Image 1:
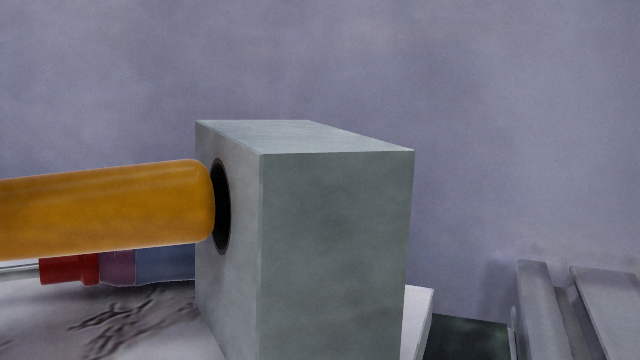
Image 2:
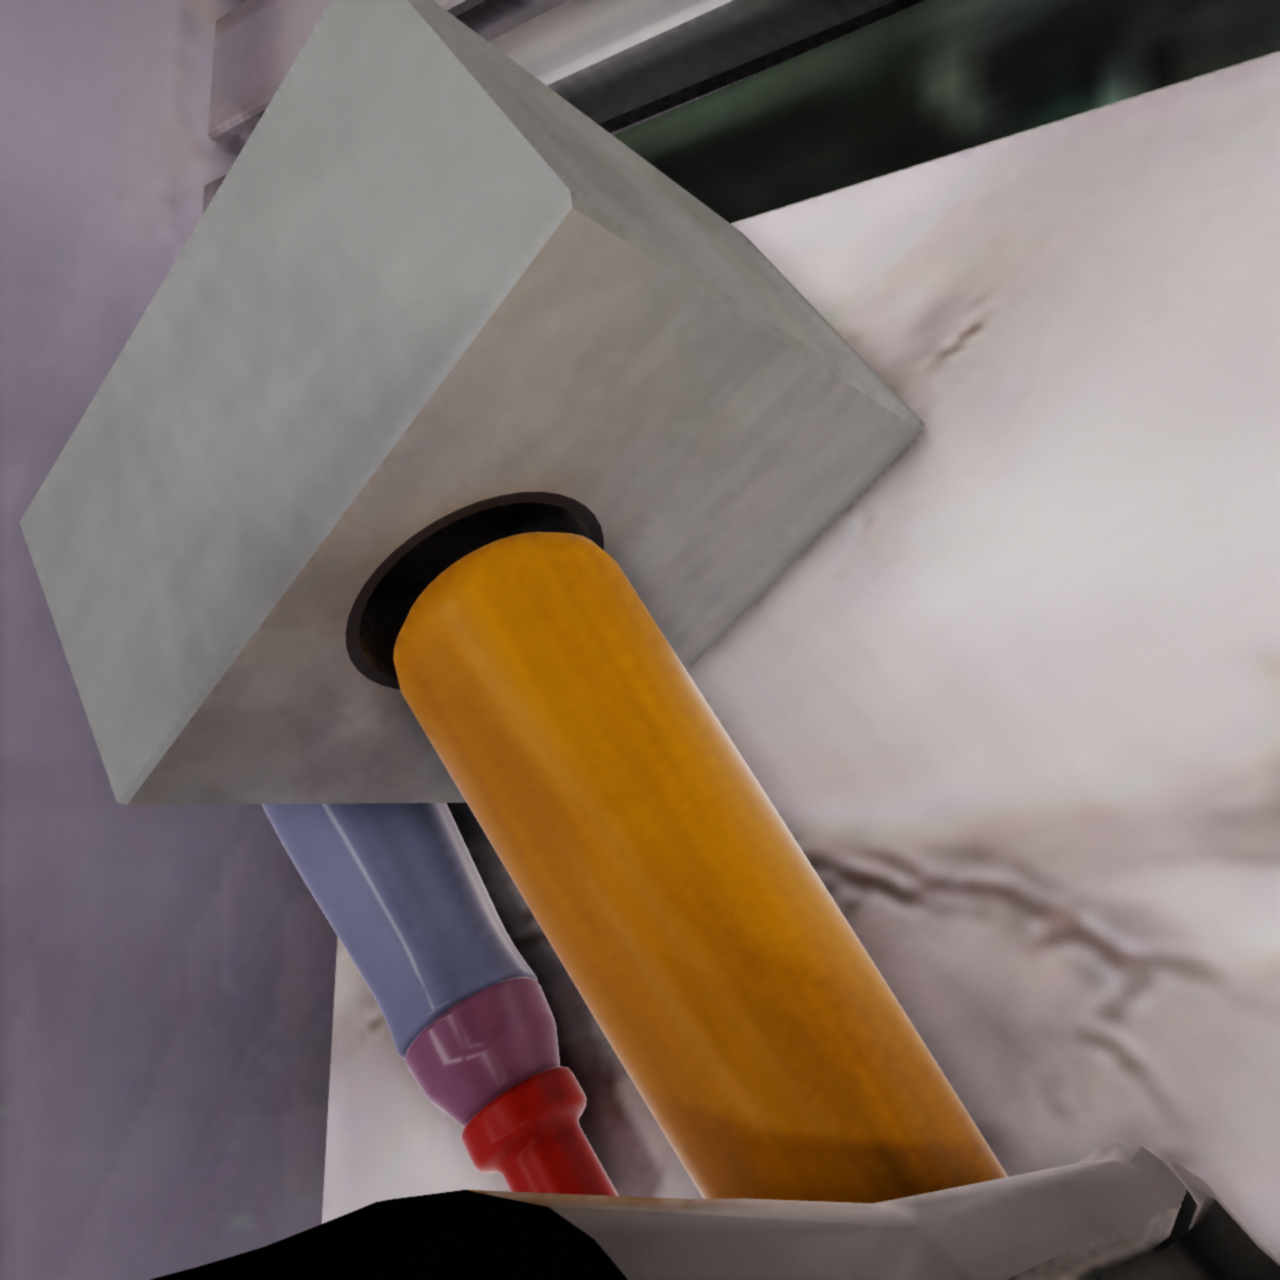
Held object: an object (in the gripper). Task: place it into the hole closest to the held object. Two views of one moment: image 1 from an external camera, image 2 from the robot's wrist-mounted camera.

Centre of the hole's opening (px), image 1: x=218, y=206
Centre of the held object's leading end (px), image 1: x=210, y=198
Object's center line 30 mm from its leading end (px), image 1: x=64, y=213
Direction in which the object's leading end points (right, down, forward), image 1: [0.93, -0.09, 0.36]
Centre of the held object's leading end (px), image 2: x=490, y=595
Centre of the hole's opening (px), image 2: x=480, y=597
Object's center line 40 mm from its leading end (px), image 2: x=786, y=1073
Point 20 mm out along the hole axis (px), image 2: x=600, y=796
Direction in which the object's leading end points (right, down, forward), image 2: [-0.51, -0.75, 0.41]
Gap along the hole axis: 3 mm
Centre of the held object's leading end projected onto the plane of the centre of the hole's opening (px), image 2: x=476, y=571
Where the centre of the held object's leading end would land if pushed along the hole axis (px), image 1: x=221, y=198

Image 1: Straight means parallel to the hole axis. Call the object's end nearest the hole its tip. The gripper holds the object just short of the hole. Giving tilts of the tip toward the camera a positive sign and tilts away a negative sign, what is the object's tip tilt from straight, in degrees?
+2°

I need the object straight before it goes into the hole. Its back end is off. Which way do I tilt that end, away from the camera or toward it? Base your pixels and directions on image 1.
Toward the camera.

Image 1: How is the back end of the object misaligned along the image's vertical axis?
Tilted down

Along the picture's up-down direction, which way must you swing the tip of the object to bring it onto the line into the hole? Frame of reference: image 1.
Downward

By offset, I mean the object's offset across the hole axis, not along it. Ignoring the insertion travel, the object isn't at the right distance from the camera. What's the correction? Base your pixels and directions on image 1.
Move it farther from the camera.
